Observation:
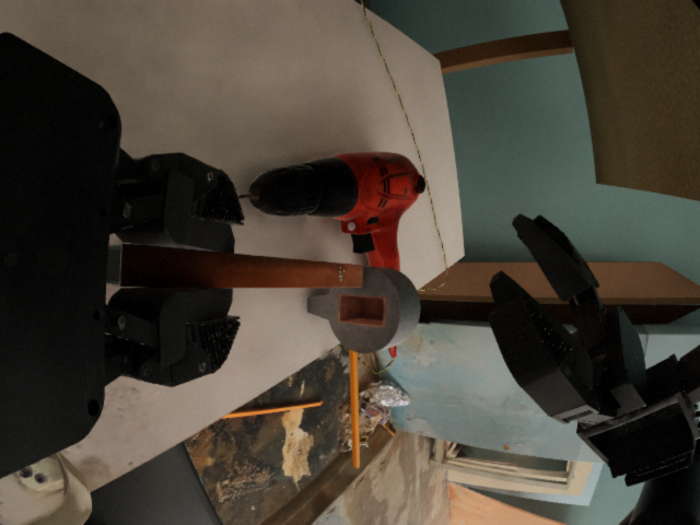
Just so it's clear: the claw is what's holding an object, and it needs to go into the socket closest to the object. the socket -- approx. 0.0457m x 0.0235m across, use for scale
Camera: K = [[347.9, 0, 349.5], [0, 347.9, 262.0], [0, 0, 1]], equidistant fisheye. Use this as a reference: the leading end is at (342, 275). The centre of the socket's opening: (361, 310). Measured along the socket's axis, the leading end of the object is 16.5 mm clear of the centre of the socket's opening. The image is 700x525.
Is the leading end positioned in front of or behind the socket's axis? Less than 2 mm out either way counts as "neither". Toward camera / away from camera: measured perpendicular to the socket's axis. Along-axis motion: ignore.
behind

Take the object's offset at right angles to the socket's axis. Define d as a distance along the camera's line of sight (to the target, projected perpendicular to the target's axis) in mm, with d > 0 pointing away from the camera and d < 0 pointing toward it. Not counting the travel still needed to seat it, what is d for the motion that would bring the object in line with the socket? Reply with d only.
-6

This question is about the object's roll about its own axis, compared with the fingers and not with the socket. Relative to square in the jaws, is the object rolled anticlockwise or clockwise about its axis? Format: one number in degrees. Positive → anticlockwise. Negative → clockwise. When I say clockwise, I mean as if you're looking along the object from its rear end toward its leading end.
0.4

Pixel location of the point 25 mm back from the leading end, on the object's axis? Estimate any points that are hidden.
(325, 274)

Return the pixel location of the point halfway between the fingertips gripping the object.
(226, 270)

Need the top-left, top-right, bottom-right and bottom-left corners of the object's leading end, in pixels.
(324, 264), (363, 265), (362, 287), (323, 285)

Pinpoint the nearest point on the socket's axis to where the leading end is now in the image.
(350, 311)

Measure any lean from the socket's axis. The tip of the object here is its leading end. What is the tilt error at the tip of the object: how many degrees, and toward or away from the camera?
3.0° away from the camera

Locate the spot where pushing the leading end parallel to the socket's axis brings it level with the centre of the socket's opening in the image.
(353, 276)

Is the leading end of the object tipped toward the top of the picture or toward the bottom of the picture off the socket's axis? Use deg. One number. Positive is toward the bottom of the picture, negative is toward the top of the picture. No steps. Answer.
0.0

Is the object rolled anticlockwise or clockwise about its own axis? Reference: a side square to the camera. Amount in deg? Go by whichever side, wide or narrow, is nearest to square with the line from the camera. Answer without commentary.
0.4° anticlockwise
